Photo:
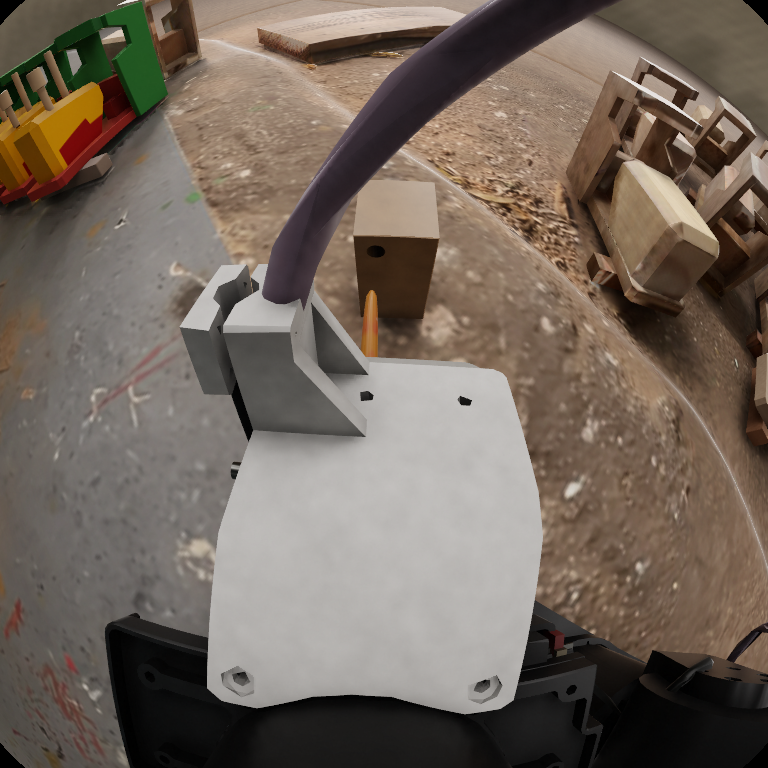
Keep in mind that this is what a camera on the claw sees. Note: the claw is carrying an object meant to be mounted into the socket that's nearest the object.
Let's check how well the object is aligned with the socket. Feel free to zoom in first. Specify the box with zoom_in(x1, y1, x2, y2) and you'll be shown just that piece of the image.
zoom_in(330, 230, 470, 370)
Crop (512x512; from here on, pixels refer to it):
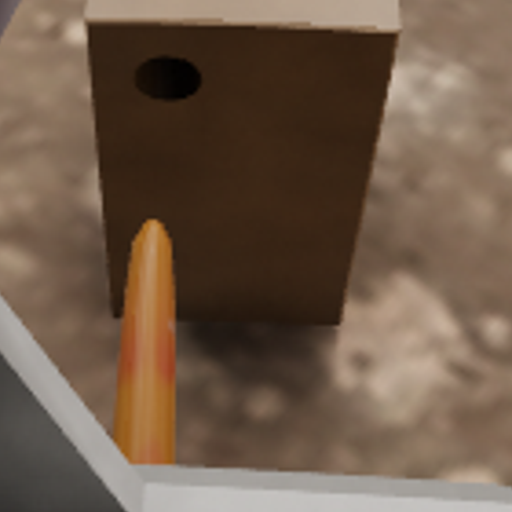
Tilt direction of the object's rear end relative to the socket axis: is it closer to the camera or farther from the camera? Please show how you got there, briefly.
If it were straight, the object would be seen about 55° from end-on
It's seen about 64° from end-on
Its rear end leans 64 - 55 = 9° farther from the camera, so its leading end points closer to the camera
So: Farther
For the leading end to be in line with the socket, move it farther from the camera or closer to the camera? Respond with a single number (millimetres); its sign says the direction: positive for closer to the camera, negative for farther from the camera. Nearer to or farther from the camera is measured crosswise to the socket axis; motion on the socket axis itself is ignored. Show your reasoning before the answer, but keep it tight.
Leading end at (153, 224), socket at (167, 79)
Gap along the axis ≈ 21.2 mm
Pushed straight in, it lands at (161, 89)
Its miss has a component of 10.6 px farther from the camera
Scale that way ≈ 5.09 px/mm
Offset = 10.6 / 5.09 = 2.1 mm
So: +2.1
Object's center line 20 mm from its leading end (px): (145, 382)
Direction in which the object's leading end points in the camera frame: [0.03, -0.98, 0.19]
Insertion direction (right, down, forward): [0.03, -0.94, 0.35]
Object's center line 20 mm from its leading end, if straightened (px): (144, 371)
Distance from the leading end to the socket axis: 2.2 mm
